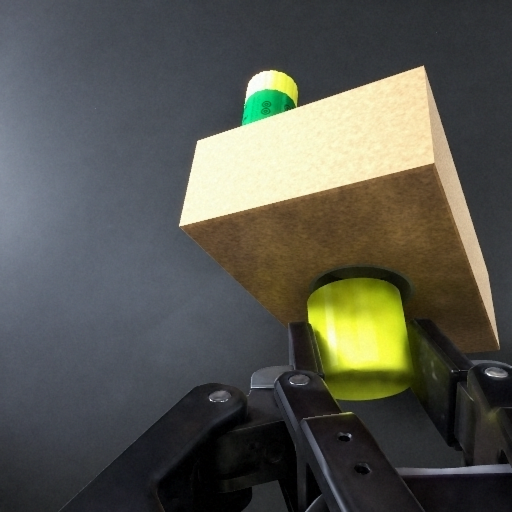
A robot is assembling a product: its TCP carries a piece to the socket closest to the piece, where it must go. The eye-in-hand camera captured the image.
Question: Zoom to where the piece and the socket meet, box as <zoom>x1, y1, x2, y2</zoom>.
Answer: <zoom>230, 190, 460, 420</zoom>
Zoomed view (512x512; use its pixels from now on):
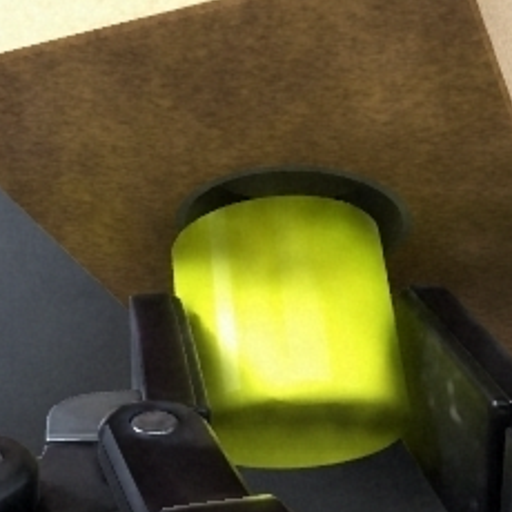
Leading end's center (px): (274, 245)
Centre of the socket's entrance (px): (291, 225)
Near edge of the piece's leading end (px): (273, 195)
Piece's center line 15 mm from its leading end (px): (286, 338)
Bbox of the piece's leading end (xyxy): [171, 194, 378, 289]
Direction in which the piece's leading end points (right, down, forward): [-0.02, -0.84, 0.54]
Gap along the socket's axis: 2.3 mm
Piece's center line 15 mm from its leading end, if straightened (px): (274, 338)
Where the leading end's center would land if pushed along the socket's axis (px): (274, 232)
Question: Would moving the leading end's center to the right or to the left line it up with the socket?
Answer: Right
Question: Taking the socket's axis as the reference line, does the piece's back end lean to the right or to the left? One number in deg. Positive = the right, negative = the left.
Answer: 7
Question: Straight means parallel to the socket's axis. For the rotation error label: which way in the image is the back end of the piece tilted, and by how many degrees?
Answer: Right, 7°
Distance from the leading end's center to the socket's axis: 3.3 mm
